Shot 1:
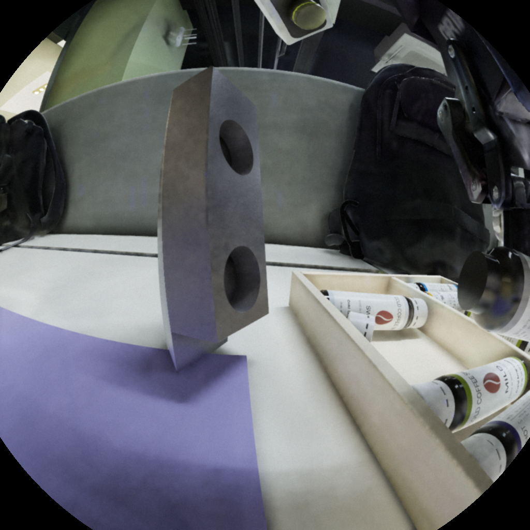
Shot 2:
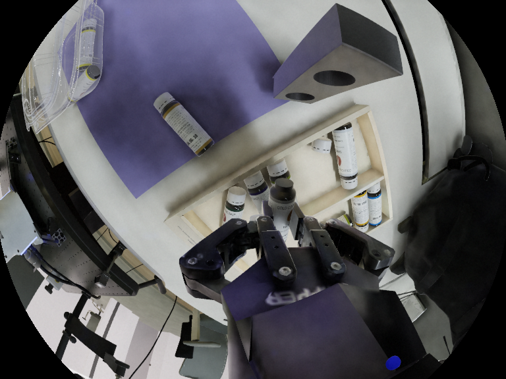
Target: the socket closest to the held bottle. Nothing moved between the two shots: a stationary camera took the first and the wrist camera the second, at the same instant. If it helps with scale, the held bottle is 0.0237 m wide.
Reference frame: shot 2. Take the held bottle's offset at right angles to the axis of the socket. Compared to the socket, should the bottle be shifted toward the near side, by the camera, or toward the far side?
Toward the far side, 2.0 mm.

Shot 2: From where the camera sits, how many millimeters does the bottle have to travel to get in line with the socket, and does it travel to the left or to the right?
8.4 mm, to the right

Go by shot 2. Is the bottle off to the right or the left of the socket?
It's off to the left.

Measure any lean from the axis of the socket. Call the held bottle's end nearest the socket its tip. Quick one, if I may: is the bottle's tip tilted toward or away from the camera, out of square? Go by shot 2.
Toward

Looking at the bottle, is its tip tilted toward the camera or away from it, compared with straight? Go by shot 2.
toward

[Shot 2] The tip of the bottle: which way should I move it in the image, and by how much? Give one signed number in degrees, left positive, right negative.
3°

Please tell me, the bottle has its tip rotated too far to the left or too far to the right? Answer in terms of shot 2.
Too far to the right.

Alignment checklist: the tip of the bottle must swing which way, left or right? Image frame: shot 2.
left
